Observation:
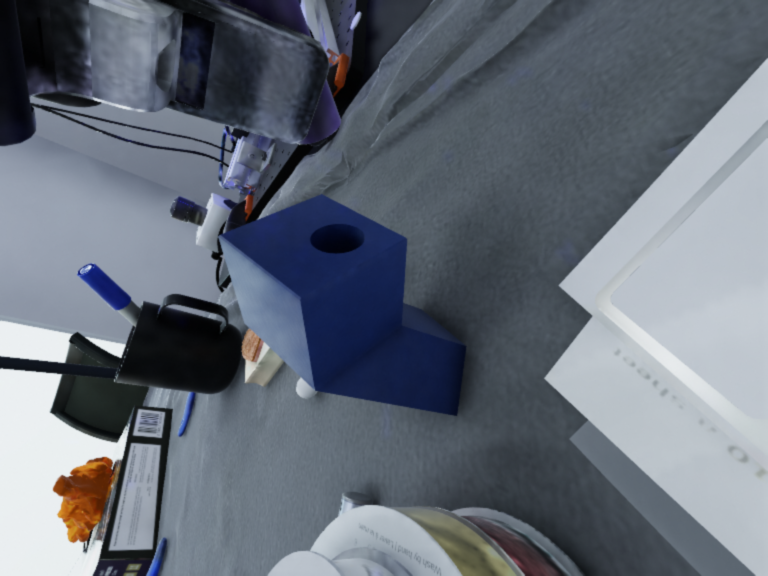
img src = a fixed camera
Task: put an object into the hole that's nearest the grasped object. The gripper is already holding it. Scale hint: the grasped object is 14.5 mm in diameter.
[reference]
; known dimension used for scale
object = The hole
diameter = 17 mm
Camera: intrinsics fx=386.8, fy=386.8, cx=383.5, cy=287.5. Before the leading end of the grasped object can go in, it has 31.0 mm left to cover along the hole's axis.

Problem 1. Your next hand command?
Tilt the object's tail end 17 degrees to the right and 7 degrees further from the camera, pivoting on its leading end. Move the object 4 mm to the right and 6 mm nearer to the camera. Then guide it straight in.
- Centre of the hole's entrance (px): [337, 237]
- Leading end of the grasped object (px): [316, 129]
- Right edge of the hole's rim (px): [364, 236]
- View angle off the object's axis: 67 degrees
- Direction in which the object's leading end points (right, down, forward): [0.25, 0.63, 0.74]
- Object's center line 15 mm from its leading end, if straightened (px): [310, 66]
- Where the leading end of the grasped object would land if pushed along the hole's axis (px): [325, 228]
